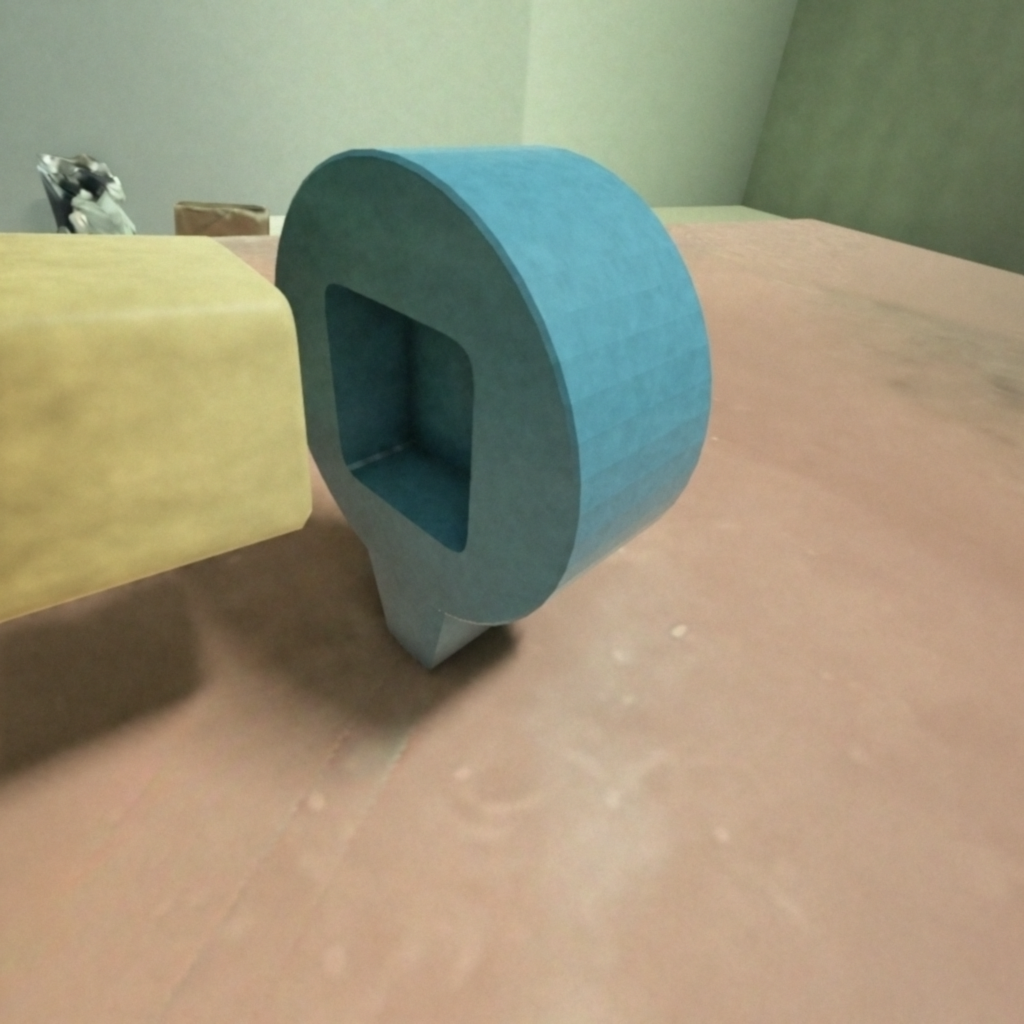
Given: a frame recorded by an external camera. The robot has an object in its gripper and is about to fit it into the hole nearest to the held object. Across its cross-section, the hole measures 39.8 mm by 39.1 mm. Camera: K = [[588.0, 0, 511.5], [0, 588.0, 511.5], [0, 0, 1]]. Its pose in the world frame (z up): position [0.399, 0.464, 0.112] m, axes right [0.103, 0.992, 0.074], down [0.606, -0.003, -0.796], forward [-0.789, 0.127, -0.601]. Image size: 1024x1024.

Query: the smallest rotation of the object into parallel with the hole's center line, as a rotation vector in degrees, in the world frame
[3, 2, 9]

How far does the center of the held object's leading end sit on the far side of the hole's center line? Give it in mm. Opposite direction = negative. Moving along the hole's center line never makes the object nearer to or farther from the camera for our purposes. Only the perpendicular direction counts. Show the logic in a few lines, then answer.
Leading end at (268, 381), hole at (395, 421)
Gap along the axis ≈ 15.6 mm
Pushed straight in, it lands at (352, 358)
Its miss has a component of 19.0 px further from the camera
Scale that way ≈ 2.85 px/mm
Offset = 19.0 / 2.85 = 6.7 mm
=> 6.7

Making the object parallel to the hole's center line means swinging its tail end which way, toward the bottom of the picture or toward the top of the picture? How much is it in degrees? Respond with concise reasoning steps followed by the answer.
Leading end at (268, 381)
20 mm back along its center line: (126, 401)
If it were straight, that would be at (134, 417)
The difference has a component of 19.8 px toward the top of the picture
At about 7.53 px/mm, that's 19.8 / 7.53 = 2.6 mm
Its tail end leans asin(2.6 / 20) = 7° that way, so its leading end points toward the bottom of the picture
=> Down, 7°

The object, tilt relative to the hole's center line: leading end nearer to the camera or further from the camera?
Nearer

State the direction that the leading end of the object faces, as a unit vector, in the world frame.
[-0.51, 0.86, -0.06]

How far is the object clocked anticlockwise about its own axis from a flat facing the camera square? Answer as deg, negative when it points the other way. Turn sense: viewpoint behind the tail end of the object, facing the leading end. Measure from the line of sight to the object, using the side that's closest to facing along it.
-23
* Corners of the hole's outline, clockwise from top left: (320, 275), (475, 346), (467, 563), (343, 470)
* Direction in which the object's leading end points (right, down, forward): [0.80, -0.26, 0.54]
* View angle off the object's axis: 76°
